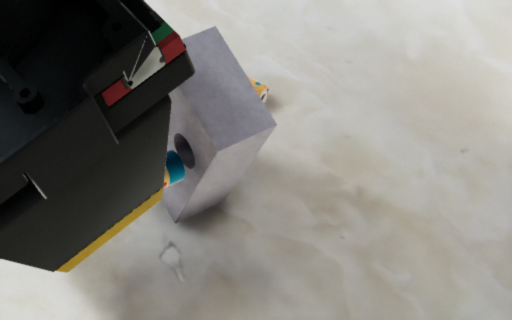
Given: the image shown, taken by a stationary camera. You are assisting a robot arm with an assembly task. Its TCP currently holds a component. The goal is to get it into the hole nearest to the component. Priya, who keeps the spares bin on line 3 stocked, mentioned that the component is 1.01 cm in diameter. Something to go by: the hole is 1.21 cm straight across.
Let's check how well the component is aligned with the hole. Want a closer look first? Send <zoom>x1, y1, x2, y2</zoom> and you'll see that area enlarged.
<zoom>130, 110, 230, 210</zoom>
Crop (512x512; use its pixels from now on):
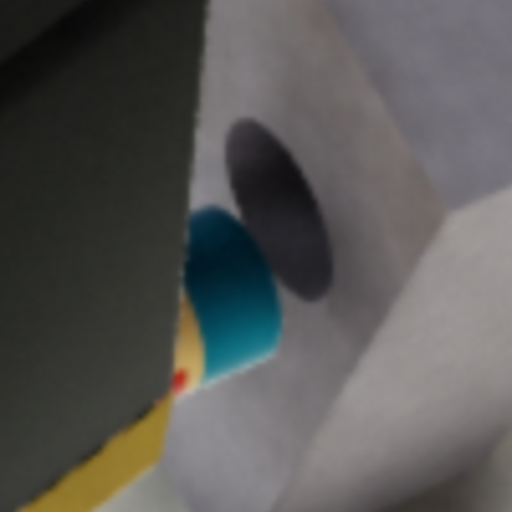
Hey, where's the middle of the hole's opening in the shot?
(278, 210)
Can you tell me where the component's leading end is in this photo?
(247, 278)
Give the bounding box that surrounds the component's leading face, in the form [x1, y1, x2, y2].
[202, 199, 292, 356]
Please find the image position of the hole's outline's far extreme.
(244, 226)
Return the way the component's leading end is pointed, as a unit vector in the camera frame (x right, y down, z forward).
[0.81, -0.34, 0.48]
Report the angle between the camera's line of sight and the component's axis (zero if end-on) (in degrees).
66°
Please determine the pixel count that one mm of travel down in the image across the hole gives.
16.4
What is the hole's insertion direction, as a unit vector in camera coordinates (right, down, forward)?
[0.81, -0.38, 0.43]
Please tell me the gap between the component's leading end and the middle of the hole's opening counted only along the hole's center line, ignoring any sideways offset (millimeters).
4.2 mm
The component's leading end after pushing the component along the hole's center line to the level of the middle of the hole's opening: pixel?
(304, 251)
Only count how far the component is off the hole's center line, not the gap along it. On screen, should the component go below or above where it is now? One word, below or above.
above
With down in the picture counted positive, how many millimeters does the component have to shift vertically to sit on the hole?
-3.0 mm
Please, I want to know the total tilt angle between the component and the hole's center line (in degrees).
3°
